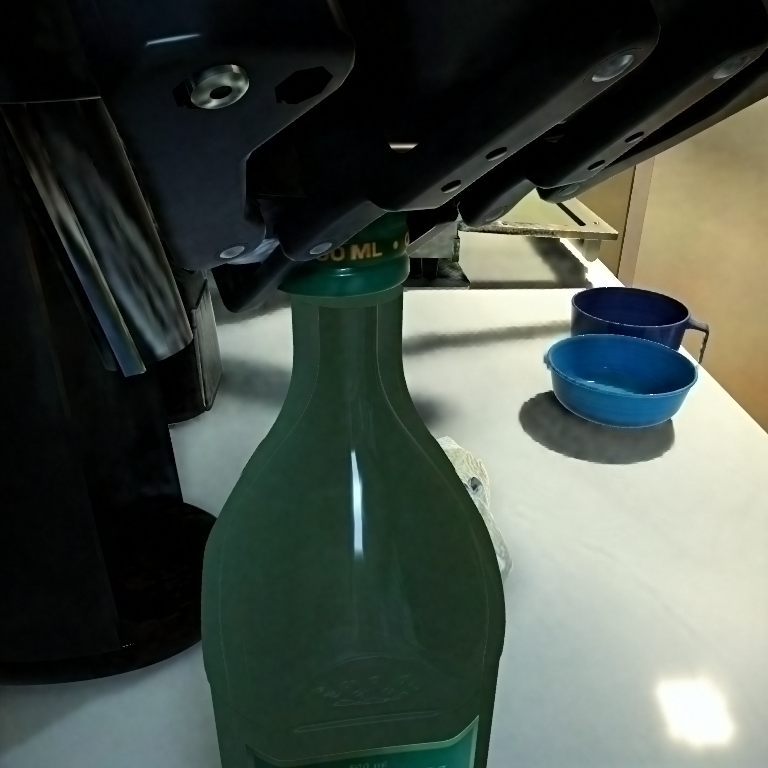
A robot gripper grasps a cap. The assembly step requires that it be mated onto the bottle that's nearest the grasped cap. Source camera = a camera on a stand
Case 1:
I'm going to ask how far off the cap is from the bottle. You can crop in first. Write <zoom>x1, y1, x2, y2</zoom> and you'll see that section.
<zoom>190, 150, 460, 420</zoom>
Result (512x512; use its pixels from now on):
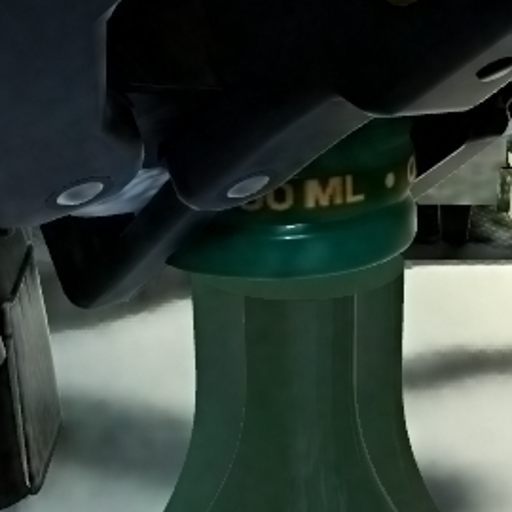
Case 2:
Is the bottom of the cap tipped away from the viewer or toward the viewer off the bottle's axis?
Toward
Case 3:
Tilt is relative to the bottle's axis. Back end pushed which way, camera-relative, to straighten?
Toward the camera.
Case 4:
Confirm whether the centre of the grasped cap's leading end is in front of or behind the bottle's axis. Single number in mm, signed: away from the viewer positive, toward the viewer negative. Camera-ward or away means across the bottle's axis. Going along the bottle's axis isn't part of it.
-2
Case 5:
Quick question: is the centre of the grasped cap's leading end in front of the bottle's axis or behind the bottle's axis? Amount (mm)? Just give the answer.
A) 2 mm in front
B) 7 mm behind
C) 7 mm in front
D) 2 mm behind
A
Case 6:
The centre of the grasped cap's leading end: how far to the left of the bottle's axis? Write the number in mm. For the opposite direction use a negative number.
2
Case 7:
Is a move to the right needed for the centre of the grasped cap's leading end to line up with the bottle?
Yes
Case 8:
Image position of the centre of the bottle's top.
(298, 262)
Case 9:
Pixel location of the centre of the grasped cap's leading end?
(281, 245)
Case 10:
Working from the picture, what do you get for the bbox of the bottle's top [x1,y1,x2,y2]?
[190, 228, 404, 300]
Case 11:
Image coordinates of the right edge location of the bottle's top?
(405, 261)
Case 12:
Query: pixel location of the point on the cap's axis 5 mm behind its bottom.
(279, 202)
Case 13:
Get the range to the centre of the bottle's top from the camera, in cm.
16.4 cm
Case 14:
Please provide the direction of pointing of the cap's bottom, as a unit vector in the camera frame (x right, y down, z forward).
[0.02, 0.92, 0.39]
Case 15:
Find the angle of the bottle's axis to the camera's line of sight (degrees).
71°
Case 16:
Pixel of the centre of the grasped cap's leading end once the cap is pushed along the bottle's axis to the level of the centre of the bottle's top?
(282, 267)
